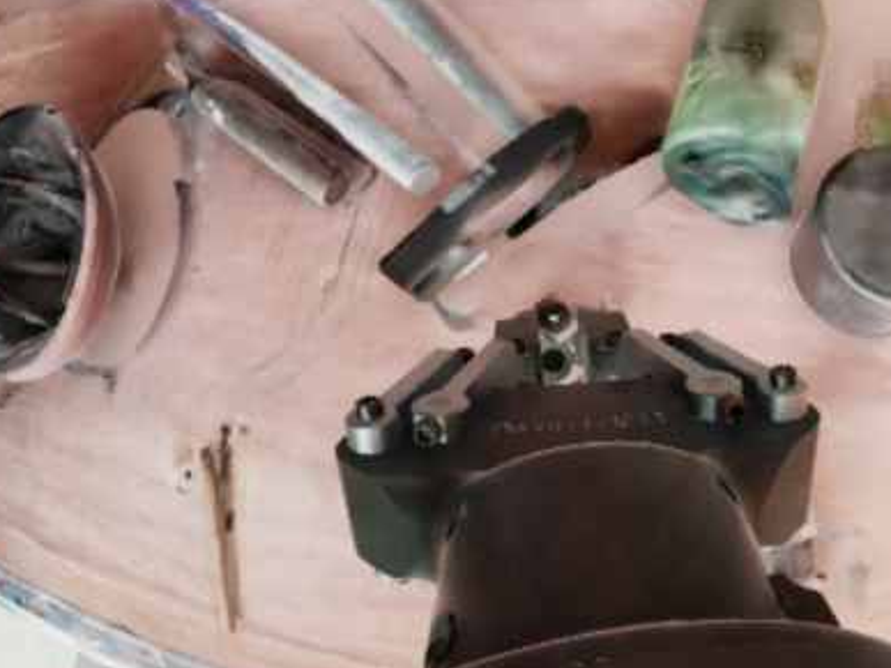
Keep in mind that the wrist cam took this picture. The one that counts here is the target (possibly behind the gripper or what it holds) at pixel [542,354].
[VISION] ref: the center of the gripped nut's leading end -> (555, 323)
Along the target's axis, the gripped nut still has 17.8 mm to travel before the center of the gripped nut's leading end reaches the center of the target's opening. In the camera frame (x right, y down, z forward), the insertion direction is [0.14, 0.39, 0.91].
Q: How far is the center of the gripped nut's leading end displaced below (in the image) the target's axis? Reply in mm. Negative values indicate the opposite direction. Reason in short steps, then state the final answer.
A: Lower end at (555, 323), target at (542, 354)
Gap along the axis ≈ 17.8 mm
Pushed straight in, it lands at (560, 334)
Its miss has a component of 19.2 px toward the top of the picture
Scale that way ≈ 2.6 px/mm
Offset = 19.2 / 2.6 = 7.4 mm
So: -7.4

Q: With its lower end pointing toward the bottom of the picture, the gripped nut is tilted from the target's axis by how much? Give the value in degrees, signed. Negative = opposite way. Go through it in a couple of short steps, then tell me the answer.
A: Lower end at (555, 323)
10 mm back along its center line: (555, 312)
If it were straight, that would be at (553, 316)
The difference has a component of 4.2 px toward the top of the picture
At about 2.87 px/mm, that's 4.2 / 2.87 = 1.5 mm
Its top leans asin(1.5 / 10) = 9° that way, so its lower end points toward the bottom of the picture
So: 9
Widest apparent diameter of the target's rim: 68 px
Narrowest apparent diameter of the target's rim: 65 px
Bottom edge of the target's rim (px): (542, 387)
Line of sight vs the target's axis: 13 degrees
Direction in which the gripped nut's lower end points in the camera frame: [0.04, 0.53, 0.85]
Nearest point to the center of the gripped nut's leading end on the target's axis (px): (536, 344)
